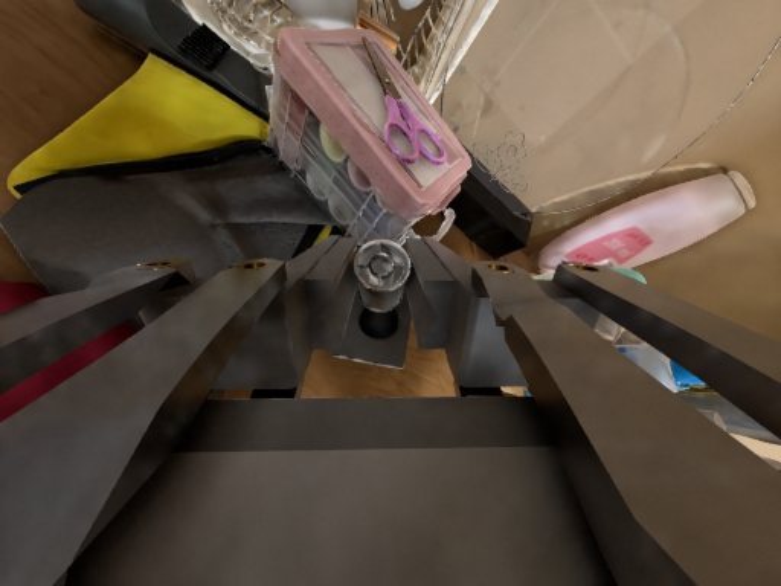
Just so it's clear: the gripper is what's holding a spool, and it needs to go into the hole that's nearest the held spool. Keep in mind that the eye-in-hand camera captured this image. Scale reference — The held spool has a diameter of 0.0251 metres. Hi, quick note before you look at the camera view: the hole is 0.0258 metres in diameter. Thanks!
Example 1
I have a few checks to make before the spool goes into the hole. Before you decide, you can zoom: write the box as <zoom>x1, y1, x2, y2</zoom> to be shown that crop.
<zoom>280, 220, 440, 380</zoom>
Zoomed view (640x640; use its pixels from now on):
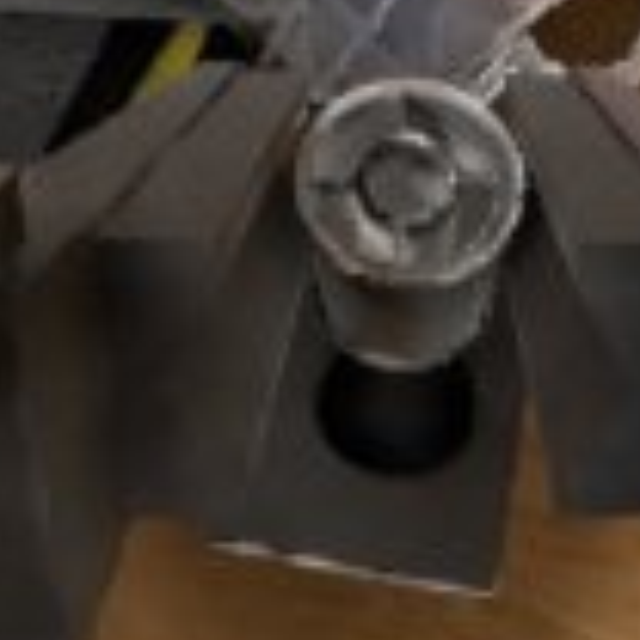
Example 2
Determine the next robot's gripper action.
Move the spool 0.8 mm left and 11.8 mm down in the image. Then slide it straight in.
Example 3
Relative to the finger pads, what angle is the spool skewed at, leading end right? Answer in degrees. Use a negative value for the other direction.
-1
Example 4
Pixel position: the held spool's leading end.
(404, 283)
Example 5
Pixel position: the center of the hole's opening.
(397, 389)
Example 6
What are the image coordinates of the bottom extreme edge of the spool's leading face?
(403, 371)
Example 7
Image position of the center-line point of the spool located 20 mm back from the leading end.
(406, 227)
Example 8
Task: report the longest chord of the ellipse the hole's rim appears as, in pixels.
173 px
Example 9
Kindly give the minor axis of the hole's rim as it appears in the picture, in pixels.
167 px
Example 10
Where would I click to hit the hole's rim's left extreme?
(310, 389)
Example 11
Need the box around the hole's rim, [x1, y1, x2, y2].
[310, 308, 483, 476]
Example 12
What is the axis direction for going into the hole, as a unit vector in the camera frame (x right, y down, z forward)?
[-0.05, 0.32, 0.95]
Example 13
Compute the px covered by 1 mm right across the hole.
6.7
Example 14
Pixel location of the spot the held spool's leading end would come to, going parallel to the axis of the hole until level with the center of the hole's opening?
(403, 314)
